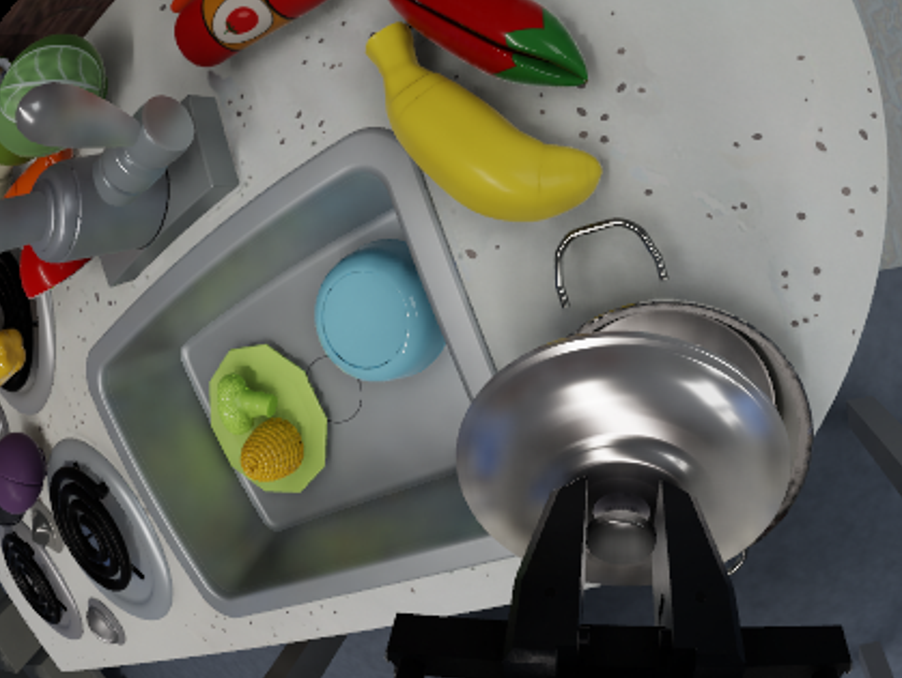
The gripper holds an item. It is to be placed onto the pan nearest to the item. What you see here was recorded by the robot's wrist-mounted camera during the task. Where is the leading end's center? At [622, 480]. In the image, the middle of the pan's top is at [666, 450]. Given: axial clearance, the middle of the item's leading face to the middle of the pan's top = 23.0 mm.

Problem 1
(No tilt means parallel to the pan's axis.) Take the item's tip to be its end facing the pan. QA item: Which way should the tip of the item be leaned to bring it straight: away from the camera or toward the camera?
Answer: The tip should be leaned 15.6° away from the camera.

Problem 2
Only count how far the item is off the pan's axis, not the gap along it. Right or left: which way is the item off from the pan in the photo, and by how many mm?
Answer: Left, 12.6 mm

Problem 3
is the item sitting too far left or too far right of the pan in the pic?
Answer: too far left

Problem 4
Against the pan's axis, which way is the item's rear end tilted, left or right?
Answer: right

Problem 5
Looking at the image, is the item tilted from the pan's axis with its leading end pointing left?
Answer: yes

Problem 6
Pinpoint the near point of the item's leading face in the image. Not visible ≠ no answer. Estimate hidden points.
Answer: [634, 329]

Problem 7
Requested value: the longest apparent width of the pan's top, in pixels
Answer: 295

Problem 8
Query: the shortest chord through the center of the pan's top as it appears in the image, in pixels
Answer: 268

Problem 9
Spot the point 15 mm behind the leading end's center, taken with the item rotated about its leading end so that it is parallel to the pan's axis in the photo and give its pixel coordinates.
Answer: [618, 506]
